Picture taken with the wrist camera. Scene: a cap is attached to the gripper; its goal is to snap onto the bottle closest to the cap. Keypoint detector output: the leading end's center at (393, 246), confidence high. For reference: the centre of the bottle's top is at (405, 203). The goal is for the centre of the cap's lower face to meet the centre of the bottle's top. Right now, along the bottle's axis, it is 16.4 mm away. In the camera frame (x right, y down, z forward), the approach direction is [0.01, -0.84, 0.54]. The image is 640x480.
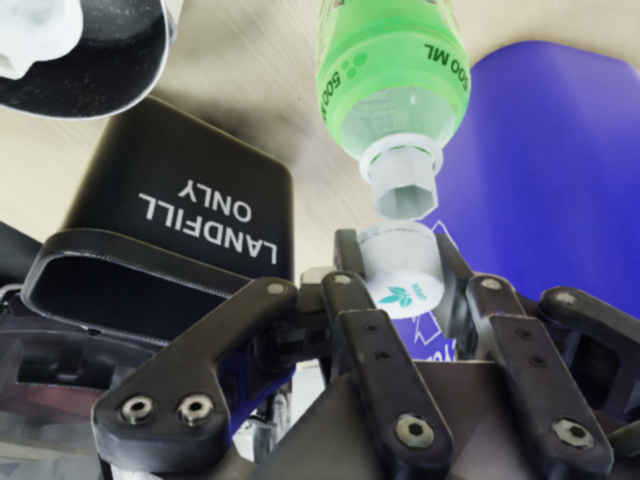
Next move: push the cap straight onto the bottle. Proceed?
No. Swing the cap's back end 6 degrees away from the camera, pivoting on its leading end. Shift the cap 5.9 mm right and 2.5 mm towards the camera. Then slide it straight on.
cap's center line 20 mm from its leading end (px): (399, 295)
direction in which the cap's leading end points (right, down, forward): [0.00, -0.78, 0.63]
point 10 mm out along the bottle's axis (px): (408, 226)
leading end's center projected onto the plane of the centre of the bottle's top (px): (389, 209)
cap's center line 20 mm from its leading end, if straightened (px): (398, 298)
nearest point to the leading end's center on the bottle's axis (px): (409, 241)
